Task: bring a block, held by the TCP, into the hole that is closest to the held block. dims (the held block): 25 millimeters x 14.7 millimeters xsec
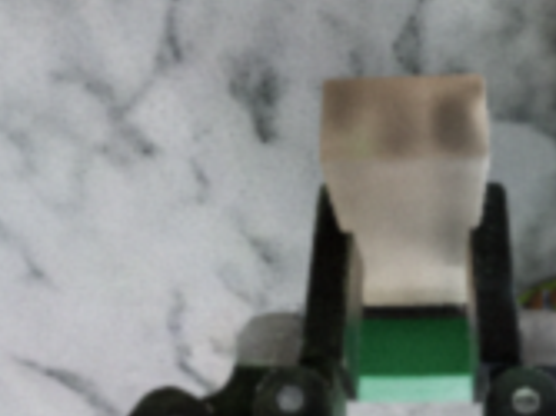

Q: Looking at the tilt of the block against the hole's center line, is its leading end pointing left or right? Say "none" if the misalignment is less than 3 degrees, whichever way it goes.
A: none

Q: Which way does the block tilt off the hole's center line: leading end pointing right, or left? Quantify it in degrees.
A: 0 degrees

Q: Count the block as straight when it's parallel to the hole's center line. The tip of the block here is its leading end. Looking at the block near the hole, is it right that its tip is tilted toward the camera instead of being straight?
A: Yes

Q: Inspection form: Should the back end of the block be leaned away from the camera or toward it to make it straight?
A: The back end should be leaned 3° toward the camera.

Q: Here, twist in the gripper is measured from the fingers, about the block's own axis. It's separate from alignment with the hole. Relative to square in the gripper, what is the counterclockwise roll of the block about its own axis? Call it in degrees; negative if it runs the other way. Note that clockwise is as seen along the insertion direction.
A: +1

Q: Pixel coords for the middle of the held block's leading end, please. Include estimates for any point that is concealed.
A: [415, 276]

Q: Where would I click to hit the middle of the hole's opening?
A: [405, 277]

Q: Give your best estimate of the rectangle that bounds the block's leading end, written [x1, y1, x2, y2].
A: [363, 246, 468, 307]

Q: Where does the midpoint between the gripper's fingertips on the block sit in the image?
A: [411, 207]

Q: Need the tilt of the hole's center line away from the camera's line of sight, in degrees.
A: 16

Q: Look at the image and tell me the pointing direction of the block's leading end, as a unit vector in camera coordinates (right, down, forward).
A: [0.00, 0.48, 0.88]

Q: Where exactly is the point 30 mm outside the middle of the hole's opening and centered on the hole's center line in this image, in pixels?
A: [400, 238]

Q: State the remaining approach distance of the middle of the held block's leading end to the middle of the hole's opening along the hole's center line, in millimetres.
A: Hard to tell at this size: roughly 0 to 15 mm. A closer look would settle it.

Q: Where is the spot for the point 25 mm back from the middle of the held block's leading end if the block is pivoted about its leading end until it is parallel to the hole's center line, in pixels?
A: [412, 244]

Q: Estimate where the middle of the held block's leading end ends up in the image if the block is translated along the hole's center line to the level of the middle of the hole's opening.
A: [415, 277]

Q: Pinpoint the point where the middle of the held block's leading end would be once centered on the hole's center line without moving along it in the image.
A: [405, 276]
